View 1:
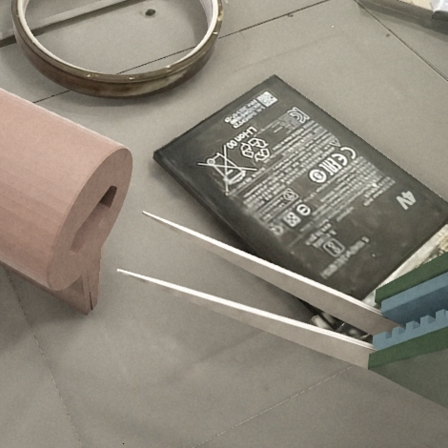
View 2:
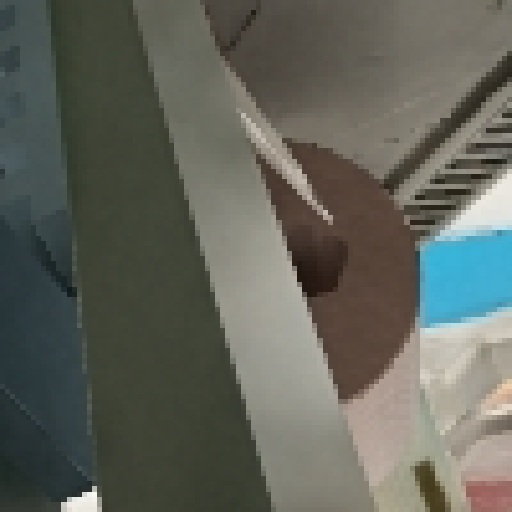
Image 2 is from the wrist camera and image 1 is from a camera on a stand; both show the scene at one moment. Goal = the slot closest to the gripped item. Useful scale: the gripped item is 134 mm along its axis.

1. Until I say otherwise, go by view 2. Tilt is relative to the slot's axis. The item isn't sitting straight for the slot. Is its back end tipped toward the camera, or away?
Away

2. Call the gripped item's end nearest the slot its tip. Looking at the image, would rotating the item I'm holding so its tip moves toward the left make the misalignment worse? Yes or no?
No

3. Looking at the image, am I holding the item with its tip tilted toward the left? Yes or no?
No
